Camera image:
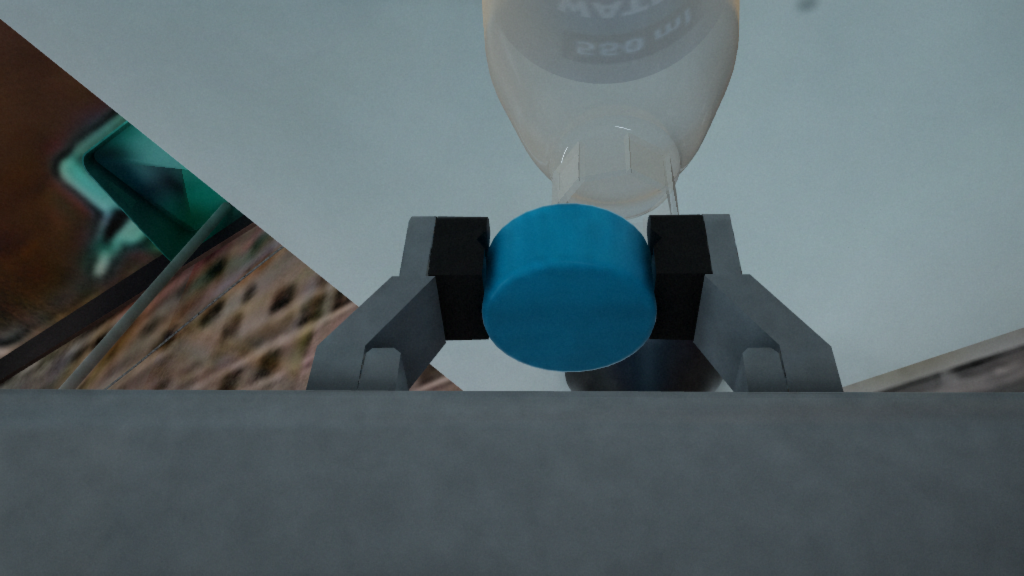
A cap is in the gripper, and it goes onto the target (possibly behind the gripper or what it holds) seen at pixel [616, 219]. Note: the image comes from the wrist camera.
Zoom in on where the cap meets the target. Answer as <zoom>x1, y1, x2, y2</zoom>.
<zoom>380, 70, 800, 490</zoom>
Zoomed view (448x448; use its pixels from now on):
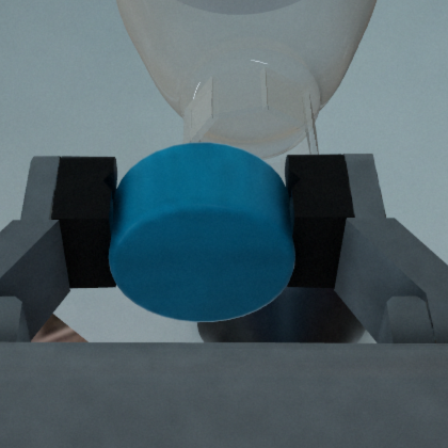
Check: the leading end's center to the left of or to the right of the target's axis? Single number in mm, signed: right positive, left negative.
-9.2
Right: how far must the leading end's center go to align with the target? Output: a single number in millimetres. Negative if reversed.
9.2
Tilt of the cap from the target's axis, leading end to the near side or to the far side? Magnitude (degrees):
Near side, 1 degree
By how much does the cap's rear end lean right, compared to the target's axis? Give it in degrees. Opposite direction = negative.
1
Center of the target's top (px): (252, 159)
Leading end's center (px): (201, 204)
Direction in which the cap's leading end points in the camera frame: [0.04, -0.74, 0.67]
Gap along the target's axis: 12.2 mm
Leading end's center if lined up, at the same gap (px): (253, 205)
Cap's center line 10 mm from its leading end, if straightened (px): (200, 246)
